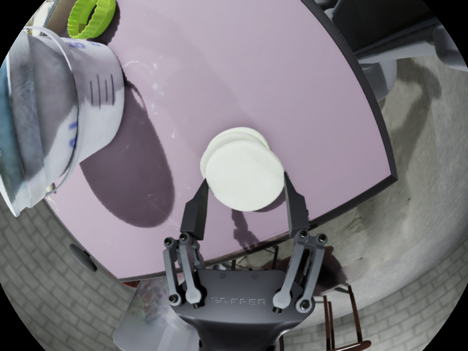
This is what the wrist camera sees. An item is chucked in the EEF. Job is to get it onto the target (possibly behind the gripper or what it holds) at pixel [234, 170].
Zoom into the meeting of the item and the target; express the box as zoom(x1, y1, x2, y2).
zoom(170, 90, 320, 240)
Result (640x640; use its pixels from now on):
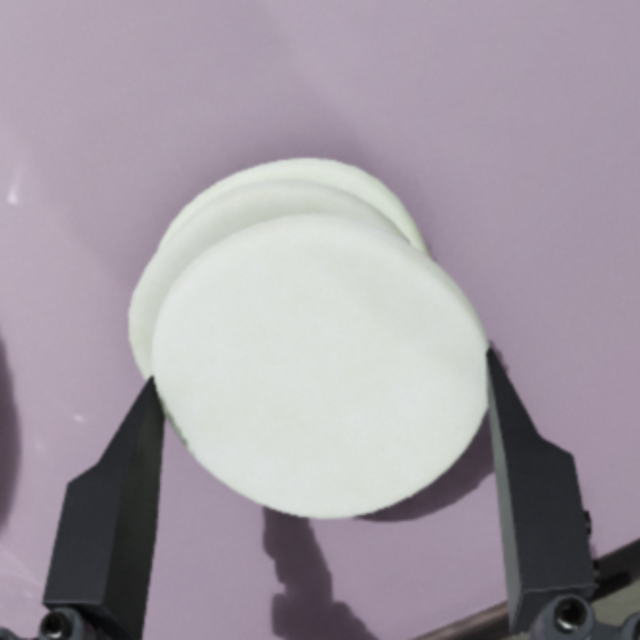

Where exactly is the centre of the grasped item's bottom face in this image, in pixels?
(321, 369)

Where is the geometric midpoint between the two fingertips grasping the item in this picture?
(319, 354)

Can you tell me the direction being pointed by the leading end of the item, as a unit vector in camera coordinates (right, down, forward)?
[0.11, -0.49, 0.86]

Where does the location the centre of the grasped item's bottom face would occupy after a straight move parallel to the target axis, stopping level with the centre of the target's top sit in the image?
(324, 352)

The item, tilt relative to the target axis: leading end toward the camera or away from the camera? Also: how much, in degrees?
Toward, 1°

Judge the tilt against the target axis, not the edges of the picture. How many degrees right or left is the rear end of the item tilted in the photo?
3° right.
